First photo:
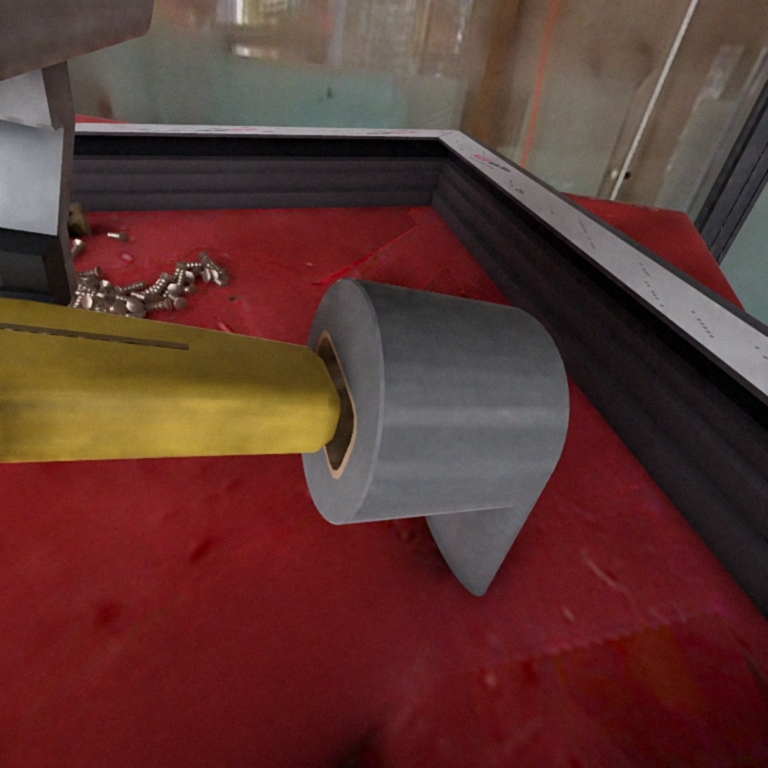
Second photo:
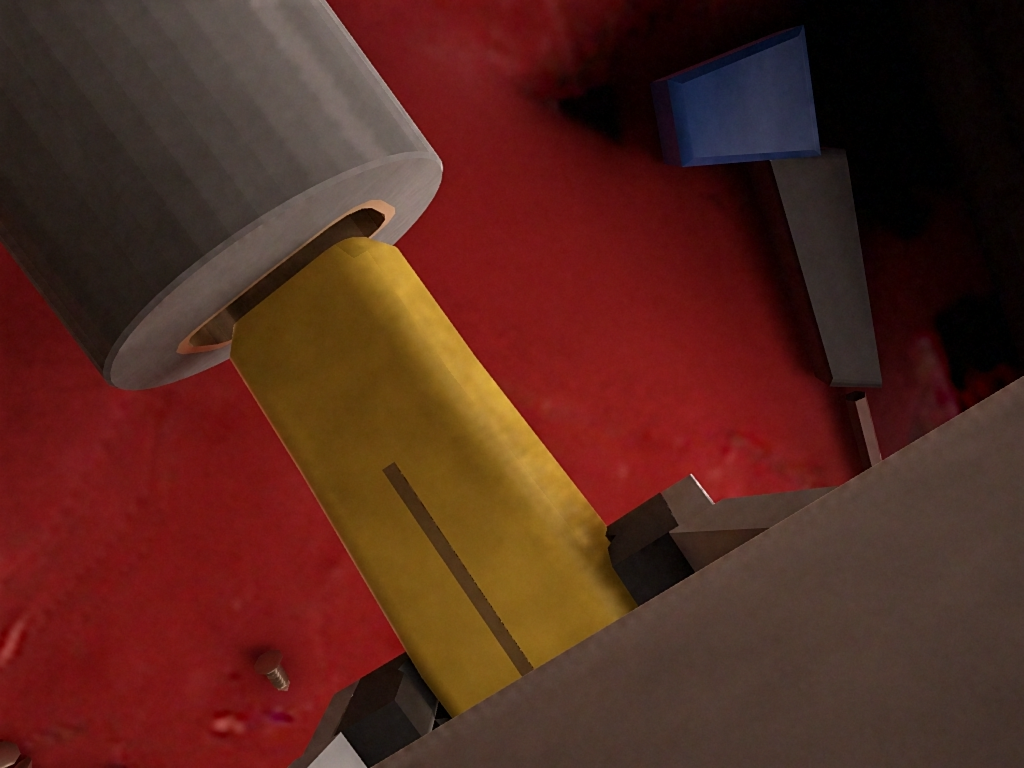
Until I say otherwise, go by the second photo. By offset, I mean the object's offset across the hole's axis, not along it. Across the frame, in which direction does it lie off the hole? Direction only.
right
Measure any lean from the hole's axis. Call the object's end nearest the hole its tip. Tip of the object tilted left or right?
Right
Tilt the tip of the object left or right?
Left
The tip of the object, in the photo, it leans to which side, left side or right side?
right
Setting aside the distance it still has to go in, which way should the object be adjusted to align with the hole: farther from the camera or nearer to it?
Farther
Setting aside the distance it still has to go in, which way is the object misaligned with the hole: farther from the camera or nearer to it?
Nearer
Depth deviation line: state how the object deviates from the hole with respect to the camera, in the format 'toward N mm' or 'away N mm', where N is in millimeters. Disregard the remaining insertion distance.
toward 2.3 mm
